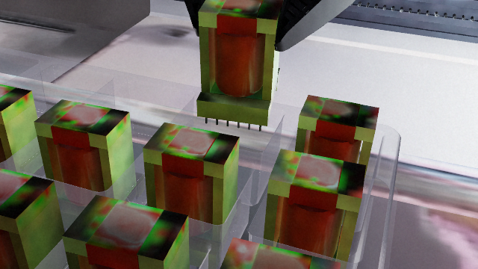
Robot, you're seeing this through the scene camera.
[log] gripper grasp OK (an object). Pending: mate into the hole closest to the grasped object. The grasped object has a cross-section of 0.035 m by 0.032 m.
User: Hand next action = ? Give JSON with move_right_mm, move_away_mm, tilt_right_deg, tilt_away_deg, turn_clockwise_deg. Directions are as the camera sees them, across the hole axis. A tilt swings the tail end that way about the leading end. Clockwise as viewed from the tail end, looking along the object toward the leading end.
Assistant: {"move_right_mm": -2.0, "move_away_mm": -4.1, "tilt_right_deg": 1, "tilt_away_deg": 6, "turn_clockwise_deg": 8}
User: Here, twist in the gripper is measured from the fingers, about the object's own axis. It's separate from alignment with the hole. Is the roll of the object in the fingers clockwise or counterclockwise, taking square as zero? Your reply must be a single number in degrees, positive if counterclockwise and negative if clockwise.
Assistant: 7
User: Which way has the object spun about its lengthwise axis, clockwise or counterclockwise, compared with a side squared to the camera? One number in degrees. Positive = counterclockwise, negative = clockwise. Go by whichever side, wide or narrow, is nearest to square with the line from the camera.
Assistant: -11
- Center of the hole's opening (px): [235, 122]
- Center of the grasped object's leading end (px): [239, 107]
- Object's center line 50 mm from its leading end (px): [241, 10]
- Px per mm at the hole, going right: 2.1
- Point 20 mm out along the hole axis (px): [236, 84]
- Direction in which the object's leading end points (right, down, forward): [-0.02, 0.78, 0.63]
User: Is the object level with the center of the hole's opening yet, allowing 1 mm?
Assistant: No
